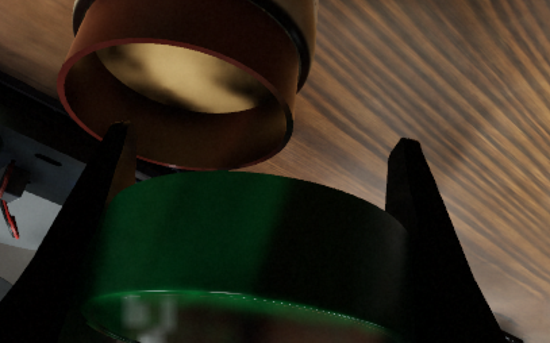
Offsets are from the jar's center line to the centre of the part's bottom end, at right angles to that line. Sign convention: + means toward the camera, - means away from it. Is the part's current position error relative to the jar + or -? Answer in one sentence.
The error is -.
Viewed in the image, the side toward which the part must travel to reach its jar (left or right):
Left
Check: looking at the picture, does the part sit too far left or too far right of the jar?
Too far right
